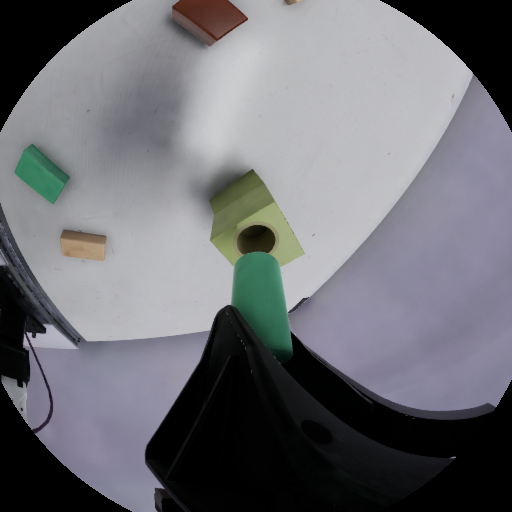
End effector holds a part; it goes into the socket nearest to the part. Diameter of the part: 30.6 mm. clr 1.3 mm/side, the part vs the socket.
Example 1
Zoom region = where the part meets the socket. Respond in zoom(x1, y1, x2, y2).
zoom(140, 190, 370, 420)
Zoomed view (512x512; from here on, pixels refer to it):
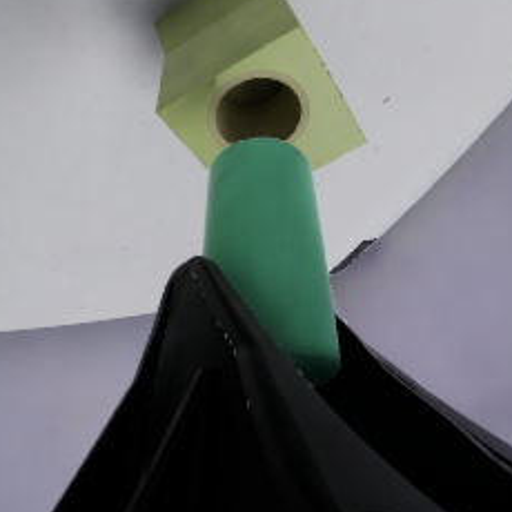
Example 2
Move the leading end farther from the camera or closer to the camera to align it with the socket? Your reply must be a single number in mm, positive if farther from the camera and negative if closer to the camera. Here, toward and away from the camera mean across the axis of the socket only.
6.2
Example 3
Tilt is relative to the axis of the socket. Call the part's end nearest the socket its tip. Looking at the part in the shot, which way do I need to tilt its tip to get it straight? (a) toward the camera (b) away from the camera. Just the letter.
b
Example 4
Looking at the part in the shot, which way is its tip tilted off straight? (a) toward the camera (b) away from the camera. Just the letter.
a
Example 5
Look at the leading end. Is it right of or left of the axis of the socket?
Left
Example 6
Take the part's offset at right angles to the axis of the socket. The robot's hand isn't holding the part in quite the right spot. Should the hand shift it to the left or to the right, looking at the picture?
It should shift it to the right.
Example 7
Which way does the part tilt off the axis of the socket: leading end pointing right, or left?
Right
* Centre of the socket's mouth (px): [258, 116]
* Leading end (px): [260, 174]
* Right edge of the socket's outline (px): [301, 107]
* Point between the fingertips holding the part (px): [277, 283]
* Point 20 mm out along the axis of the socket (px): [265, 147]
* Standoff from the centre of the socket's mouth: 40.6 mm
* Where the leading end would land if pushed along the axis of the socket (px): [246, 104]
